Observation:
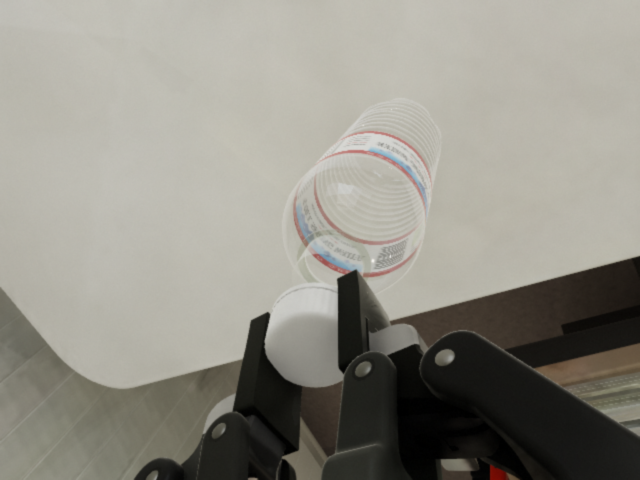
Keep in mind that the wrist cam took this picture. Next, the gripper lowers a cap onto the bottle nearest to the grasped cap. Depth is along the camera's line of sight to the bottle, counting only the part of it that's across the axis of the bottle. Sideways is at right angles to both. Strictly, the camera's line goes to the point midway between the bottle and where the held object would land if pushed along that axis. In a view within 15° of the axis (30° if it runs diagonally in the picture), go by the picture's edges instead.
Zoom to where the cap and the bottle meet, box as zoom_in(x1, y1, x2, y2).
zoom_in(230, 160, 490, 420)
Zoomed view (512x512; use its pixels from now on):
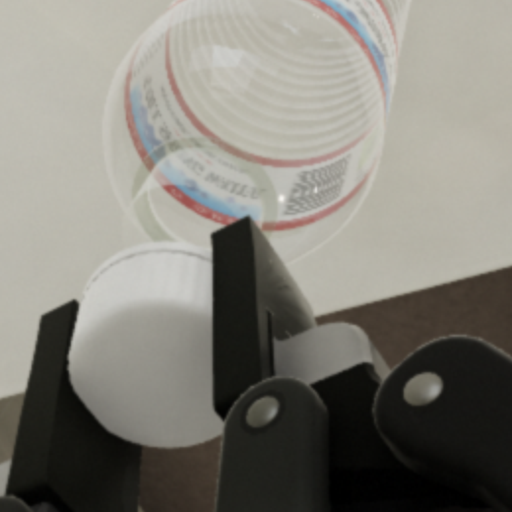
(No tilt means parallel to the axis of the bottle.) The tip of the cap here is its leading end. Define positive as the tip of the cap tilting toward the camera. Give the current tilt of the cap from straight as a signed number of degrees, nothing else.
-7
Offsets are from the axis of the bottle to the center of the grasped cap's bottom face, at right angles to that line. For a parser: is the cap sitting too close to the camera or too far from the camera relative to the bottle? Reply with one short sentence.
It is too close to the camera.
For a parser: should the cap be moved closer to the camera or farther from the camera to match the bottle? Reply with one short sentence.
It should be moved farther from the camera.
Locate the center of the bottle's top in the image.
[202, 205]
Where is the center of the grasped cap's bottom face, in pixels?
[169, 317]
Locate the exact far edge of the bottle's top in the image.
[176, 259]
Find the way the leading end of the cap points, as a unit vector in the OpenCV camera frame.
[0.06, -0.44, 0.90]
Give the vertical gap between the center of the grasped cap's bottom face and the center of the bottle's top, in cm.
3.96
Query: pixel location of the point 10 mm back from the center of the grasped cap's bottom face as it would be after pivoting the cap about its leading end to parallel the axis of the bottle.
[149, 357]
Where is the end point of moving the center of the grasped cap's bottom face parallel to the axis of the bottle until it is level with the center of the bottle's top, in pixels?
[227, 195]
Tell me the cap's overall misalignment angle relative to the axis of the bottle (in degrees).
13
